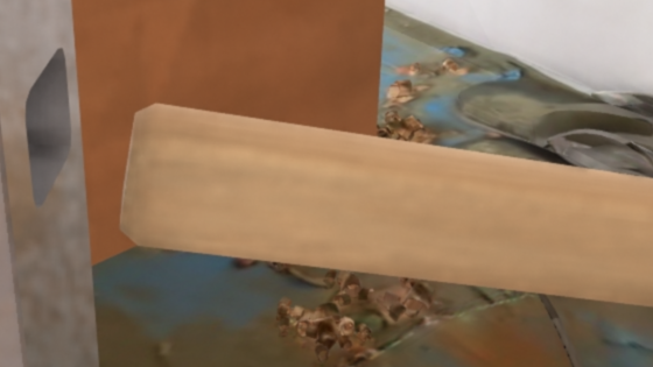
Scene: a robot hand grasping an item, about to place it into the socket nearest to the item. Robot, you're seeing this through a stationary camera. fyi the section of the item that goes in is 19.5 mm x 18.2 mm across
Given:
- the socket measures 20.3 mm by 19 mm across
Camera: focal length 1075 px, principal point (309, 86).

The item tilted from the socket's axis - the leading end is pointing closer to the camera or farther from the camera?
Closer
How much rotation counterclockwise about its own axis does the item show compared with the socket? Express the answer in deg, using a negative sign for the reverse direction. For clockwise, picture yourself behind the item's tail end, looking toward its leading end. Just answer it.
-7
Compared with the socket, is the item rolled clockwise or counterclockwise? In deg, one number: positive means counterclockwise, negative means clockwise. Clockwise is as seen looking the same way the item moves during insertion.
-7
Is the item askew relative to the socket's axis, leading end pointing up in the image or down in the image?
Up
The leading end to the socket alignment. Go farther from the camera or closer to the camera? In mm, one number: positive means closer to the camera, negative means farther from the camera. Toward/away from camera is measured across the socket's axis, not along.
+8.9
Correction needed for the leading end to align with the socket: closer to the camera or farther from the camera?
Closer
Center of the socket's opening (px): (50, 126)
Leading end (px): (127, 169)
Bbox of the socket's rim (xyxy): [23, 39, 72, 218]
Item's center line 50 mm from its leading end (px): (433, 210)
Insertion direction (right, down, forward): [-1.00, -0.05, 0.05]
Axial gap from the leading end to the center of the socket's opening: 10.0 mm
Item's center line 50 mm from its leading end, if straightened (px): (451, 188)
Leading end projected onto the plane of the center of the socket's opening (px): (63, 165)
